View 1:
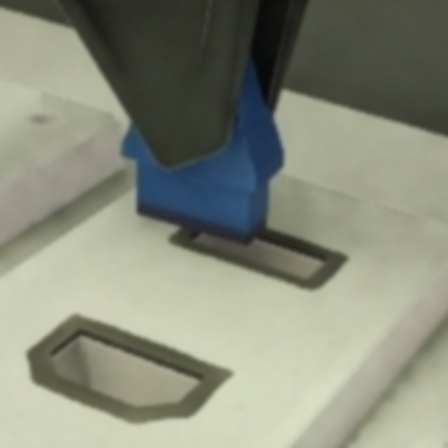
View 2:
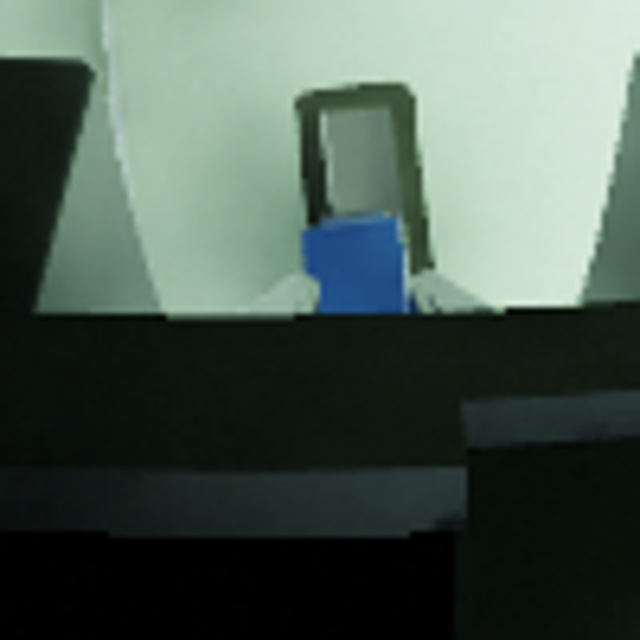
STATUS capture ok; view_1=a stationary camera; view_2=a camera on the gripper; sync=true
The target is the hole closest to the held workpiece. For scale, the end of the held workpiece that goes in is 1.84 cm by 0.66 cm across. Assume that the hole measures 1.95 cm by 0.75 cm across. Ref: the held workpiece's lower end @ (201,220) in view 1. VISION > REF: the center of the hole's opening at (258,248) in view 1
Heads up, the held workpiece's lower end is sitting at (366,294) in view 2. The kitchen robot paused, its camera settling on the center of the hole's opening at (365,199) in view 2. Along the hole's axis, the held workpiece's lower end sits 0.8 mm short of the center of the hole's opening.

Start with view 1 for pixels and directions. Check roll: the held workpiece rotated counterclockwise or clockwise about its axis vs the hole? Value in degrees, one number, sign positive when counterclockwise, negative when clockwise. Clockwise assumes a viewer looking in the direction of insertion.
+3

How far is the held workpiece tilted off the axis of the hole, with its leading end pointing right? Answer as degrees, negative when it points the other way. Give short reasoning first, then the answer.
Leading end at (201,220)
10 mm back along its center line: (203,158)
If it were straight, that would be at (205,159)
The difference has a component of 1.7 px left
At about 7.0 px/mm, that's 1.7 / 7.0 = 0.2 mm
Its tail end leans asin(0.2 / 10) = 1° that way, so its leading end points right
So: +1

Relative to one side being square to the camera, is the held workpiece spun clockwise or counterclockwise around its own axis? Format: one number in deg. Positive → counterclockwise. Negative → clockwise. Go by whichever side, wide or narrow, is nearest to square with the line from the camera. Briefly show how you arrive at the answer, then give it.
Across its leading end, its midline runs from (147,205) to (257,236)
Square to the camera, that would run from (138,218) to (263,223)
So it's rolled about 27° clockwise
So: -27

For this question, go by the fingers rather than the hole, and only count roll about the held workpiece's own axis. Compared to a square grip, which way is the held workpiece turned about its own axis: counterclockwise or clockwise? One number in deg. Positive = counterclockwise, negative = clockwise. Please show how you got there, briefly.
Across its leading end, its midline runs from (147,205) to (257,236)
Square in the fingers, that would run from (151,202) to (253,239)
So it's rolled about 7° counterclockwise
So: +7

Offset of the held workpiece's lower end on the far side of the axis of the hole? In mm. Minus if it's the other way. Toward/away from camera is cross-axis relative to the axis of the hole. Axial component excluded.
+5.5

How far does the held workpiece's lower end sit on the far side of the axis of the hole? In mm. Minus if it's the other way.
+5.5
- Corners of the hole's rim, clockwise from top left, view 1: (187,238), (213,219), (329,258), (307,279)
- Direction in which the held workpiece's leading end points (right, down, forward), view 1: [-0.08, 0.82, 0.57]
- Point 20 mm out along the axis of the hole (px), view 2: (363,246)
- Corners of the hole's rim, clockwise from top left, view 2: (318,112), (391,105), (411,283), (339,290)
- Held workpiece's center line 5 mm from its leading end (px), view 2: (367,308)
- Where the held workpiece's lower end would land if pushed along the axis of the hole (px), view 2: (367,292)
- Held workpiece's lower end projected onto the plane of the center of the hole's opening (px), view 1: (201,225)
